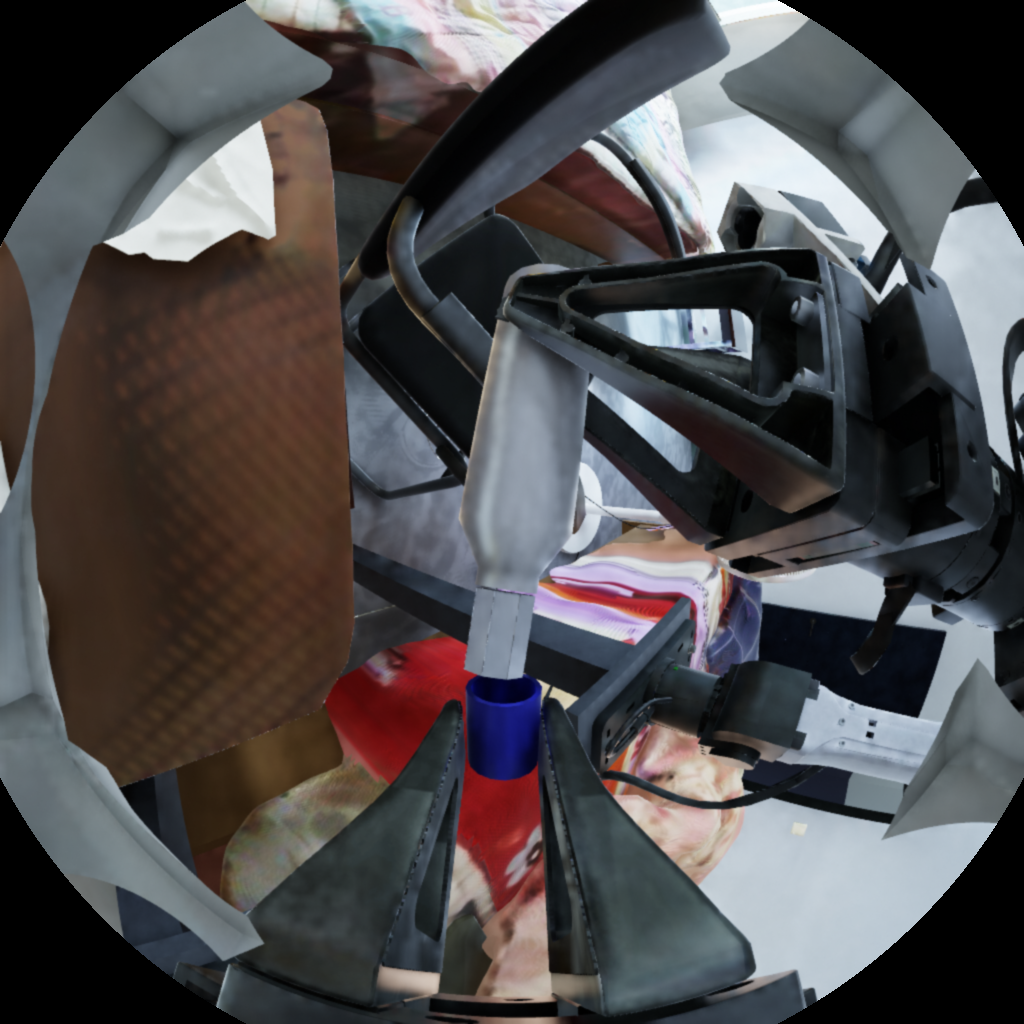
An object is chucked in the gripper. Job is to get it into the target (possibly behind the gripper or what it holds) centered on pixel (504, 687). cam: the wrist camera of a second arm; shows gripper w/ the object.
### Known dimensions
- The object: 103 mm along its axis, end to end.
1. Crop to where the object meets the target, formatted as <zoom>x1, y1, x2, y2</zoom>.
<zoom>340, 460, 650, 770</zoom>
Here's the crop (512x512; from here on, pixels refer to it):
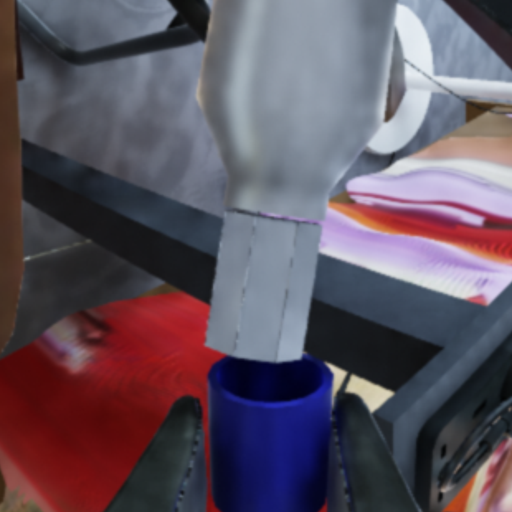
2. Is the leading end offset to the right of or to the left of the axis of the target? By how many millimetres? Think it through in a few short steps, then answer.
Leading end at (252, 348), target at (271, 375)
Gap along the axis ≈ 5.8 mm
Pushed straight in, it lands at (252, 385)
Its miss has a component of 18.8 px left
Scale that way ≈ 7.17 px/mm
Offset = 18.8 / 7.17 = 2.6 mm
=> Left, 2.6 mm
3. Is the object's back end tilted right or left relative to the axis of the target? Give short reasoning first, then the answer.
Leading end at (252, 348)
30 mm back along its center line: (285, 131)
If it were straight, that would be at (253, 129)
The difference has a component of 32.3 px right
At about 7.68 px/mm, that's 32.3 / 7.68 = 4.2 mm
Its back end leans asin(4.2 / 30) = 8° that way, so its leading end points left
=> Right
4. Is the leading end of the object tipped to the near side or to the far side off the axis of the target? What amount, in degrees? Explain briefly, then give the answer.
If it were straight, the object would be seen about 64° from end-on
It's seen about 77° from end-on
Its back end leans 77 - 64 = 13° to the far side, so its leading end points to the near side
=> Near side, 13°
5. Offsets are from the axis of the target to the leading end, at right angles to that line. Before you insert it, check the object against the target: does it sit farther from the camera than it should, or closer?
Closer
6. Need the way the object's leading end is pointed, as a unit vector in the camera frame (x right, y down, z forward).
[-0.15, 0.97, -0.17]
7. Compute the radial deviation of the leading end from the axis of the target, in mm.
3.9 mm
